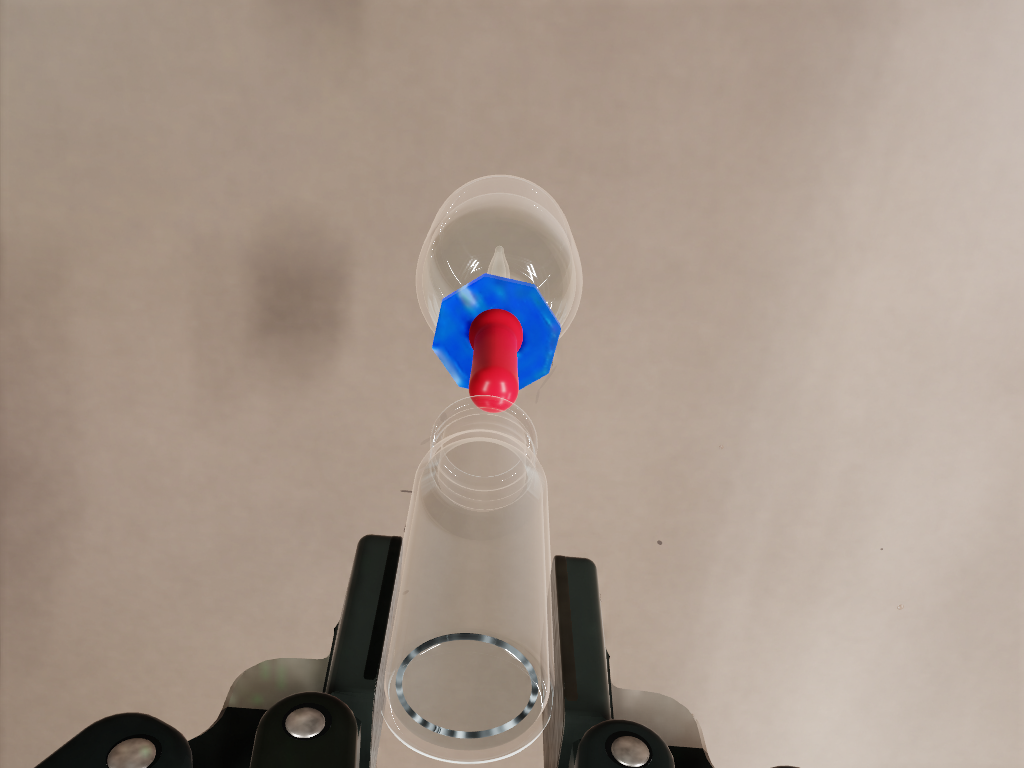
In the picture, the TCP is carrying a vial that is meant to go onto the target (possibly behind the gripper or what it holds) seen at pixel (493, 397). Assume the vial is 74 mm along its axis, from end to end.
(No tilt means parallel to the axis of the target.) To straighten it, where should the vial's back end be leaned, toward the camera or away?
It should be leaned toward the camera.
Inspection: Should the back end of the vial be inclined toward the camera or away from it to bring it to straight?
The back end should be inclined 3° toward the camera.
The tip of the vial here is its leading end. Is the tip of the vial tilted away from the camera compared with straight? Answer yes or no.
no
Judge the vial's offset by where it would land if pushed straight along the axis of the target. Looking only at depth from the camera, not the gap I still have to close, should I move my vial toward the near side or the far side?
Toward the far side.
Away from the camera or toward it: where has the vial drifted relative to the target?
Toward it
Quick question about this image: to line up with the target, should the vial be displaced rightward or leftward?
It should be displaced rightward.
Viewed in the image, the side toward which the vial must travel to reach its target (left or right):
Right
